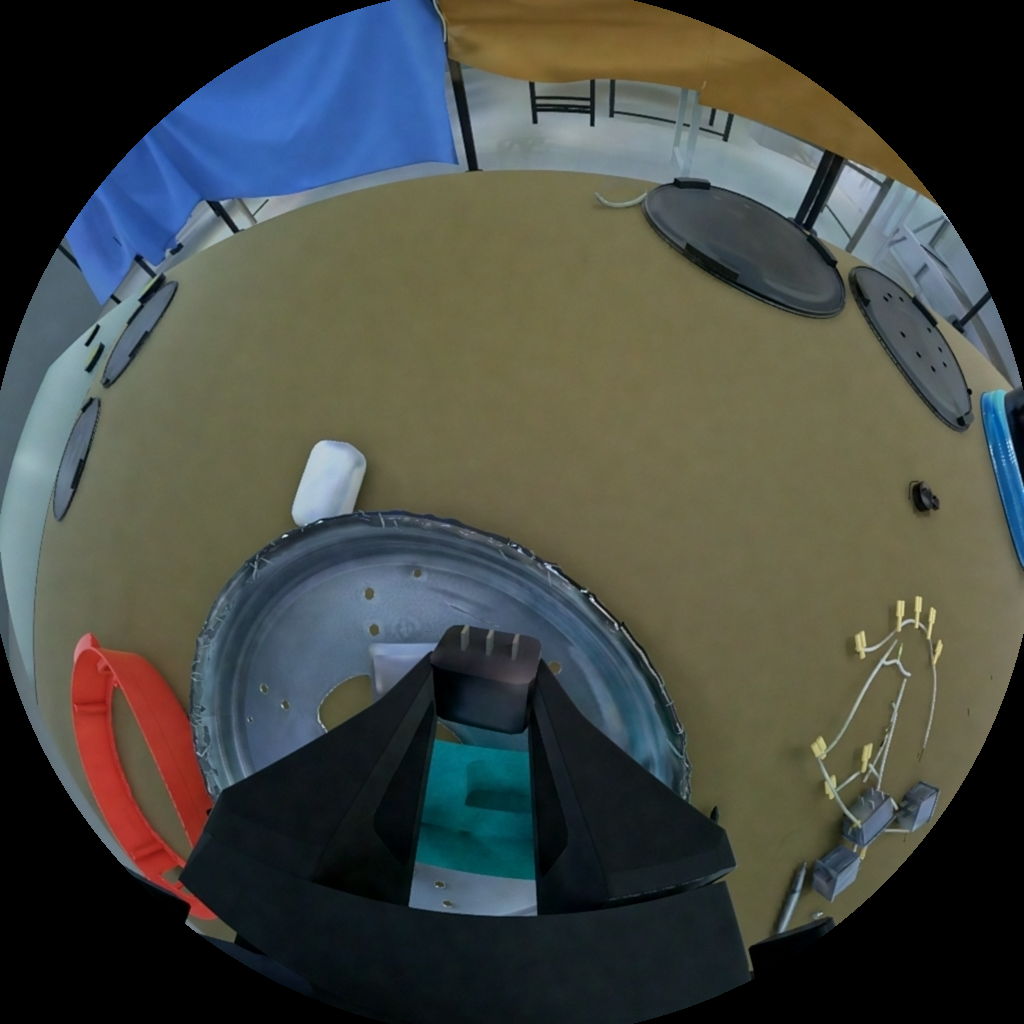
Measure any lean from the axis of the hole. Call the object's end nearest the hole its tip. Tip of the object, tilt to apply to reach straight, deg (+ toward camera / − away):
13°

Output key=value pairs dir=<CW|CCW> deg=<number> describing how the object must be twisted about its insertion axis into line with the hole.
dir=CCW deg=4

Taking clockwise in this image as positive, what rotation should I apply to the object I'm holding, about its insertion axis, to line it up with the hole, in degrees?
-4°

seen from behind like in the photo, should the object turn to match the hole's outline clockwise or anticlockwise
anticlockwise

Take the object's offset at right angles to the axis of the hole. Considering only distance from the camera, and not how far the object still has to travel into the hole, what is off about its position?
It is too far from the camera

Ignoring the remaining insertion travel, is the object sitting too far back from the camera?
Yes.

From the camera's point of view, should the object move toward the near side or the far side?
Toward the near side.

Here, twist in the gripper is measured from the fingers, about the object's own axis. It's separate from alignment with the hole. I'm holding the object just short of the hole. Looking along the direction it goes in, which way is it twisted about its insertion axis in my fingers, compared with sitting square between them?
Clockwise

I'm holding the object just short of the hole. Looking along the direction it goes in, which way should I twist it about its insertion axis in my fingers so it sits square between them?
Counterclockwise

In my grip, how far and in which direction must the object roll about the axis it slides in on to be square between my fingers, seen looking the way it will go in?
11° counterclockwise

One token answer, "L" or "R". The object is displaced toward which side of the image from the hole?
L

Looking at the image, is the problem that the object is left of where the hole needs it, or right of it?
It's left of it.

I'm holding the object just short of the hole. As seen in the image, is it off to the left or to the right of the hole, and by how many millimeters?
To the left, 8.3 mm
